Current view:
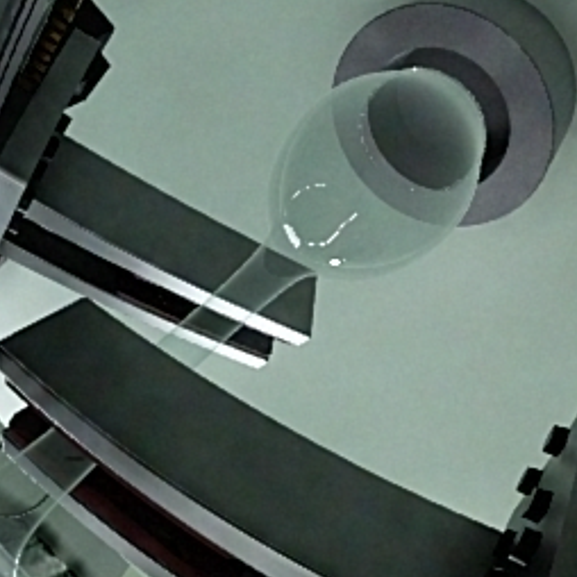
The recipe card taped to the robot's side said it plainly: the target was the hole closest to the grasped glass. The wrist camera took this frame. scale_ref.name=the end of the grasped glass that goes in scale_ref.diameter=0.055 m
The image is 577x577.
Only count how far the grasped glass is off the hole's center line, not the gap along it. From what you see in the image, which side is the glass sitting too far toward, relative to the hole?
The left
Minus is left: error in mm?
-2.9 mm
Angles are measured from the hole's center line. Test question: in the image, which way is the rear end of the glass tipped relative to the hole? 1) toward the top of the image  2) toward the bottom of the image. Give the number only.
1
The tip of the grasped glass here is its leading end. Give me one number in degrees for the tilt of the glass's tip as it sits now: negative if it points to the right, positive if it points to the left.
+7°
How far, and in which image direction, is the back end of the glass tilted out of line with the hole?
7° to the right
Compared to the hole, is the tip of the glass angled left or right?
Left.
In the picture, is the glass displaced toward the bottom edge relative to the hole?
Yes
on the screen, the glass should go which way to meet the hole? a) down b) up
b
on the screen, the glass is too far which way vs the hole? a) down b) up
a
